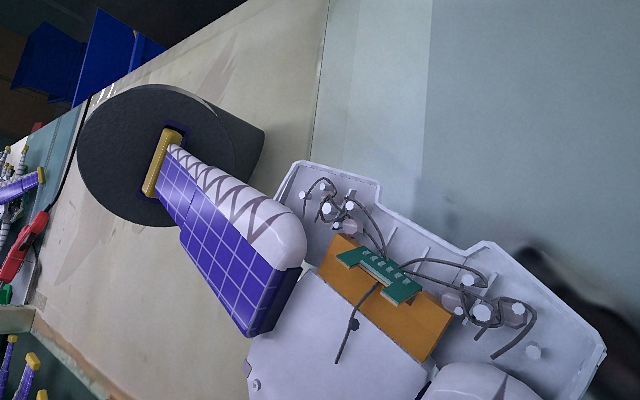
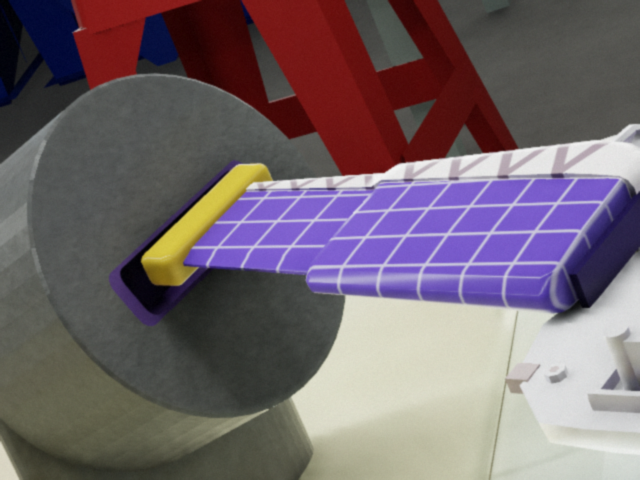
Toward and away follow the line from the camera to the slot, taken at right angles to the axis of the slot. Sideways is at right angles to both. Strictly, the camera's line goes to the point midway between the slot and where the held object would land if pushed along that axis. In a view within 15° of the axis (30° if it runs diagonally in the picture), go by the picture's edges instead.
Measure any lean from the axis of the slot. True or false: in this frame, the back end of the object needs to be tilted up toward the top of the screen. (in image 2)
True
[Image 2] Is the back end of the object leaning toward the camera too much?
No
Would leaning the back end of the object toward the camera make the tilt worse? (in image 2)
No
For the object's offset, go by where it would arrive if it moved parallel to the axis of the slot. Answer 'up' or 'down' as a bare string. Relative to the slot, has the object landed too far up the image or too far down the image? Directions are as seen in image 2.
up
